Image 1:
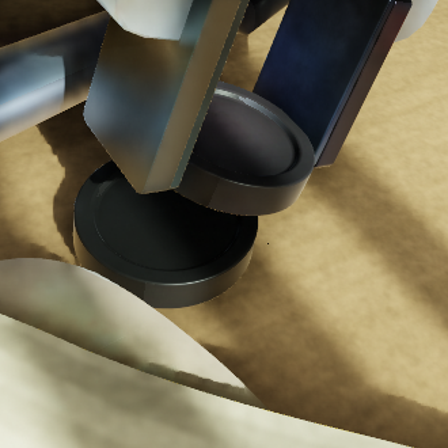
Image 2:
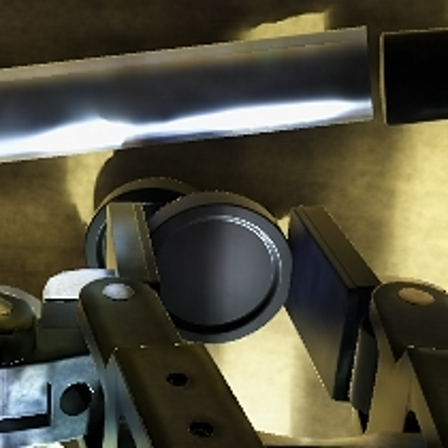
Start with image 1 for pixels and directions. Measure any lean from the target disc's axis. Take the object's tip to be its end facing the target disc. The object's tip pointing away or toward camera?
toward
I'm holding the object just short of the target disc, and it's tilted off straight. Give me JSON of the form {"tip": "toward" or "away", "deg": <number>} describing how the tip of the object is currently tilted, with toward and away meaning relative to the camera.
{"tip": "toward", "deg": 8.5}
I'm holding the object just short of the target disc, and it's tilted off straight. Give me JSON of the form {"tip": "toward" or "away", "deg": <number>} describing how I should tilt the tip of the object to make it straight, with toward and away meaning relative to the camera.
{"tip": "away", "deg": 8.5}
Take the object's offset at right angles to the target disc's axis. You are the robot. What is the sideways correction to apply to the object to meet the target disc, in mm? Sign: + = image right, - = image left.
-7 mm
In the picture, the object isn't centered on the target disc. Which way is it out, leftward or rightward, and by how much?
Rightward, 7 mm
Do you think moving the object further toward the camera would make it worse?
No
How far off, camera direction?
9 mm too far from the camera.
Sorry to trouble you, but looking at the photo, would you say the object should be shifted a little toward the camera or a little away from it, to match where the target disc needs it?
toward
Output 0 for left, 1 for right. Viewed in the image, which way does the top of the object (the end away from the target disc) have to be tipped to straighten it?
0
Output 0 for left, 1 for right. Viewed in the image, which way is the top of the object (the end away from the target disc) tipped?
1
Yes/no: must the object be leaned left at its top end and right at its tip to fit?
yes
